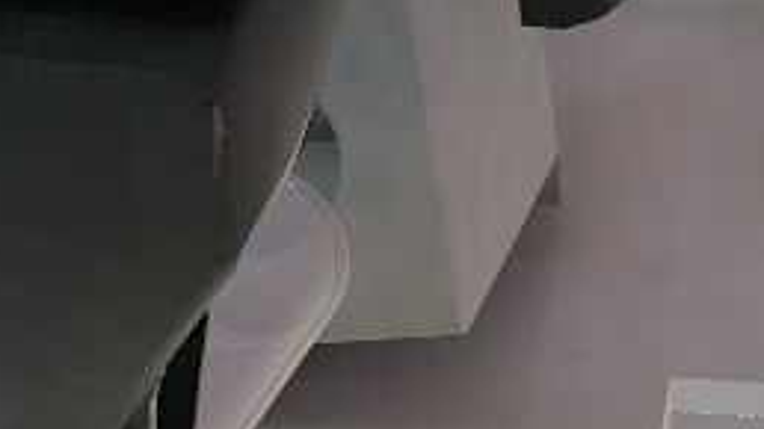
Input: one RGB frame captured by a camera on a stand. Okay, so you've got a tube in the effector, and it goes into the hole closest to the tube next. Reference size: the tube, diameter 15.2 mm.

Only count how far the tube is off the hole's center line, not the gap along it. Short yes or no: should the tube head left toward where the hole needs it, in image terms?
Yes
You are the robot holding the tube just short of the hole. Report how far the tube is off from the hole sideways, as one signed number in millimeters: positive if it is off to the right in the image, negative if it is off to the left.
+3.2 mm
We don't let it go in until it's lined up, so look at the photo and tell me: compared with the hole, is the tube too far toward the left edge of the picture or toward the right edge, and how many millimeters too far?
Toward the right edge, 3.2 mm
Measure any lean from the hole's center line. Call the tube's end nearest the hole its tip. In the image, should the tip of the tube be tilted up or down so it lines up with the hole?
up
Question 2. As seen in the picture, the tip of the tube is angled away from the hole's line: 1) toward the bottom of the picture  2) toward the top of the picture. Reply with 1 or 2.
1
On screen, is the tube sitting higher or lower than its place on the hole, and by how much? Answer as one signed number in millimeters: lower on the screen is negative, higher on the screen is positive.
-4.8 mm
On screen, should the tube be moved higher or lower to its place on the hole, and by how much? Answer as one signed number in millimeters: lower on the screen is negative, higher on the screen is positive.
+4.8 mm
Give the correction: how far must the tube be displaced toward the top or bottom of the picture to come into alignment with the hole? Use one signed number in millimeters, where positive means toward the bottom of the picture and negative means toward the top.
-4.8 mm
